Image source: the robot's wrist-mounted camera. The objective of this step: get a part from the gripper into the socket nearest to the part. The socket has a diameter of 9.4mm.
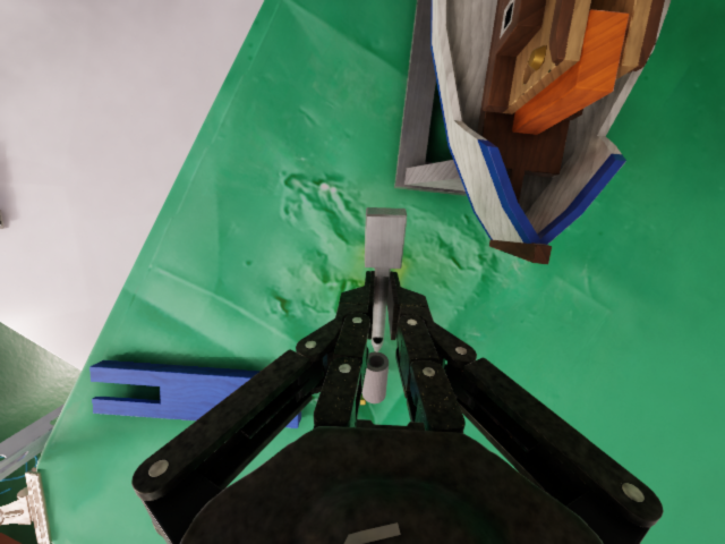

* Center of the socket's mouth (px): (376, 361)
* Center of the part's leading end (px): (376, 350)
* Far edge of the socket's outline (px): (376, 356)
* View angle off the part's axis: 40°
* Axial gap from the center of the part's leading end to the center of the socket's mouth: 15 mm
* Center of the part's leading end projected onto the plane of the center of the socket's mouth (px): (375, 366)
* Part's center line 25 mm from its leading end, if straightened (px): (378, 321)
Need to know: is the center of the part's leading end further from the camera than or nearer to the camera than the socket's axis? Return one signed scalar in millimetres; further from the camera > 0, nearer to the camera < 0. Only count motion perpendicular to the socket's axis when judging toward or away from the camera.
-4
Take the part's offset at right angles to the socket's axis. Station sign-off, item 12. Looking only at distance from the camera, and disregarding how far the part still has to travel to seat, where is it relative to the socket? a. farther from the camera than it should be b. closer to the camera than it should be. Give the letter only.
b
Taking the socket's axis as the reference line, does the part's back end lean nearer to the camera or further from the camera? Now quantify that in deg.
4° nearer
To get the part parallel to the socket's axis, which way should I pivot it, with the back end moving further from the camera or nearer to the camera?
Further
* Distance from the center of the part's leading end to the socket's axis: 4 mm
